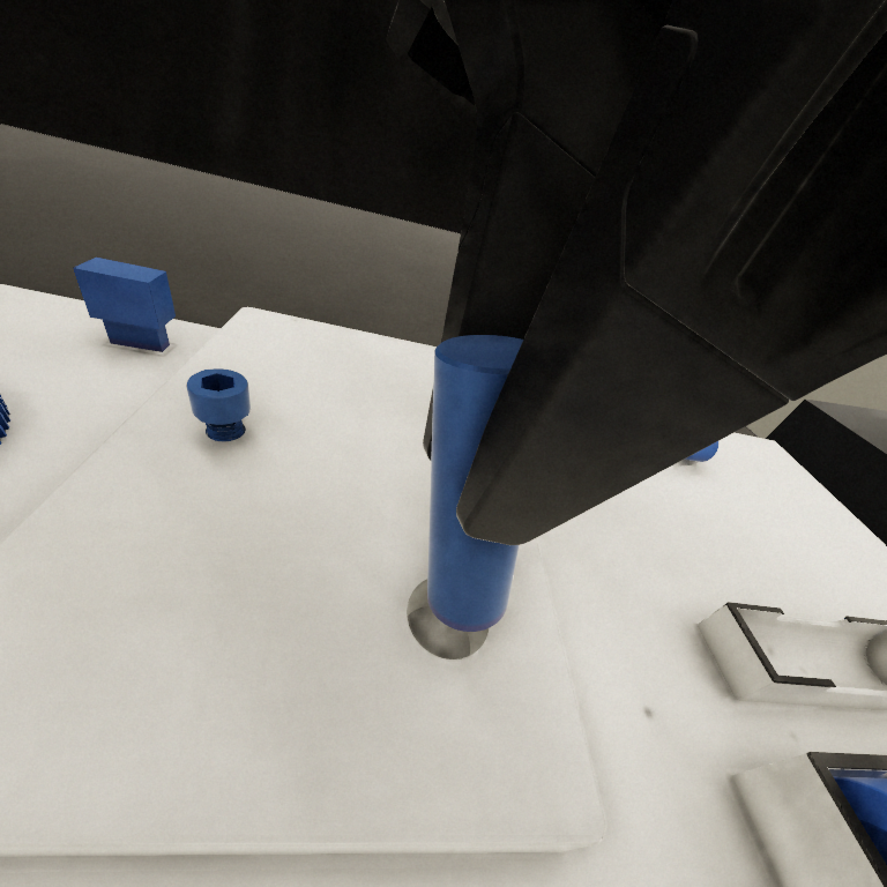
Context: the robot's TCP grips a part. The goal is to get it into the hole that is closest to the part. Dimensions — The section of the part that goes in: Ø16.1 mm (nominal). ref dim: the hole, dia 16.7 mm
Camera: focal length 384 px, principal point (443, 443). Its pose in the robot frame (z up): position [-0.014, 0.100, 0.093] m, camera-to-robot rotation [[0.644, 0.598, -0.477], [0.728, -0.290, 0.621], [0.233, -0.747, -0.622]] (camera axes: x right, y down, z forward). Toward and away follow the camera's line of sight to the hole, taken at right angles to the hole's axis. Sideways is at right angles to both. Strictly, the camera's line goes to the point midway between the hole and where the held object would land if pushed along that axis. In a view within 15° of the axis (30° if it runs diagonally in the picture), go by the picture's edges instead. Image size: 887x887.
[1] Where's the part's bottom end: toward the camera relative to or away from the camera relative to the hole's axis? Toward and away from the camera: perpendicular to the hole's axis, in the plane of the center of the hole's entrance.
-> Away

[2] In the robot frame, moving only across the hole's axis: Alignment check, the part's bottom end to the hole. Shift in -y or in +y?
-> -y

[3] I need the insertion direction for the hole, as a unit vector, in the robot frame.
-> [0.00, 0.00, -1.00]

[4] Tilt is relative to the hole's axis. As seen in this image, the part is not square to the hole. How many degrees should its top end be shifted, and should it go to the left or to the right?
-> 14 degrees, to the right

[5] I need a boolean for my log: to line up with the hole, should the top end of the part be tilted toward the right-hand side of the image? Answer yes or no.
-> yes

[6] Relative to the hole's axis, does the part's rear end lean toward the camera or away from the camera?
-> Away

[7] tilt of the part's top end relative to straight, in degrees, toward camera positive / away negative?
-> -3°

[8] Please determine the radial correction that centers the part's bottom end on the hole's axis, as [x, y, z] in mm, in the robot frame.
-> [-0.4, -3.4, 0.0]
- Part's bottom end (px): (467, 596)
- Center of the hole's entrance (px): (448, 613)
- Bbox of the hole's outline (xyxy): [407, 576, 488, 658]
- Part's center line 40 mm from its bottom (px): (486, 415)
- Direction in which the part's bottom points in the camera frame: [-0.04, 0.86, 0.51]
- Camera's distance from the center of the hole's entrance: 8.4 cm
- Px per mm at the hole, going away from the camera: 4.6
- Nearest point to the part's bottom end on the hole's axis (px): (453, 603)
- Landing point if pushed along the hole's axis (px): (461, 605)
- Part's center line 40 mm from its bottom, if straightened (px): (548, 447)
